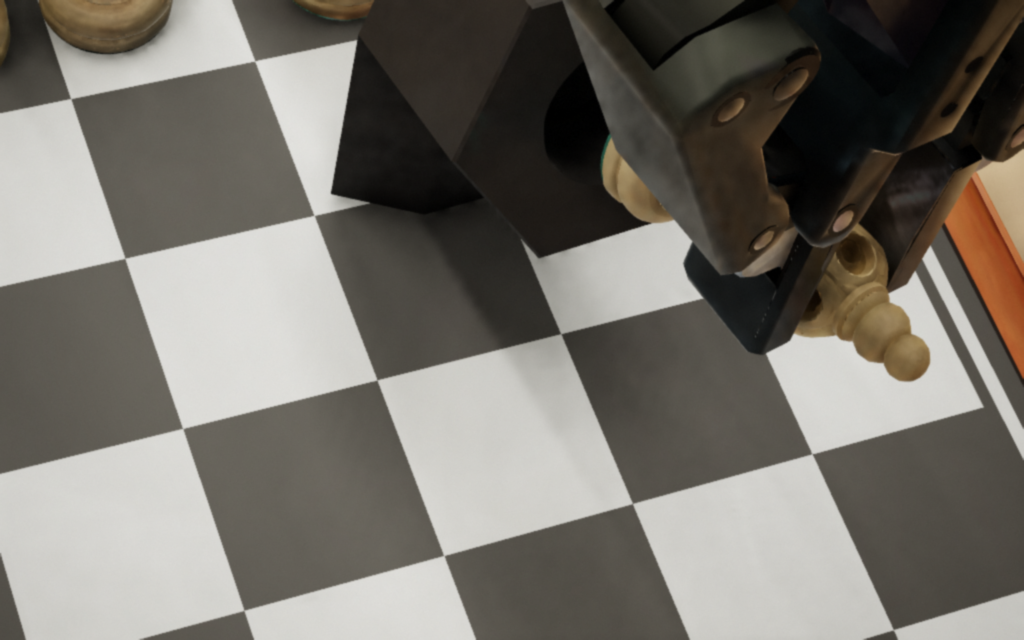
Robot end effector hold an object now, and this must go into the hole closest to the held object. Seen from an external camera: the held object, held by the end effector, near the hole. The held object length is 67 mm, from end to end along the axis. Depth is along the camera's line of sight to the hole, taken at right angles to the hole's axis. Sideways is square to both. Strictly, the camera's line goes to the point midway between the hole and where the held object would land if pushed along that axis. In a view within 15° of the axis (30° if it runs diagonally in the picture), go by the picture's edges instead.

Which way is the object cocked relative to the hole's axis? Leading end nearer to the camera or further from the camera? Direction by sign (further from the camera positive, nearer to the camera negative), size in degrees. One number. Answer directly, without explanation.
-15

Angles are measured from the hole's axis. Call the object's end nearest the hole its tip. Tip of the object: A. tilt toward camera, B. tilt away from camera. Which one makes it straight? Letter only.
B

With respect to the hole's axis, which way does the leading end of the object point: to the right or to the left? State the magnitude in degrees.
left, 6°

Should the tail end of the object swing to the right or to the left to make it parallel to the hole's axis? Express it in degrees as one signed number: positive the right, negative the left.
-6

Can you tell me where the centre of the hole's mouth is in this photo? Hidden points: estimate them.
[616, 114]

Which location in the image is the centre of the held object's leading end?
[658, 131]

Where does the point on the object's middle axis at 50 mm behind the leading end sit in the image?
[852, 306]

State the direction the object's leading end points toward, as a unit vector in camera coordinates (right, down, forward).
[-0.60, -0.61, 0.51]

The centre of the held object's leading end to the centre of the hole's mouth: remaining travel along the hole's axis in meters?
0.0092 m

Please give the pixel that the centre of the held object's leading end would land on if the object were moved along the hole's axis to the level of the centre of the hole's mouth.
[635, 103]
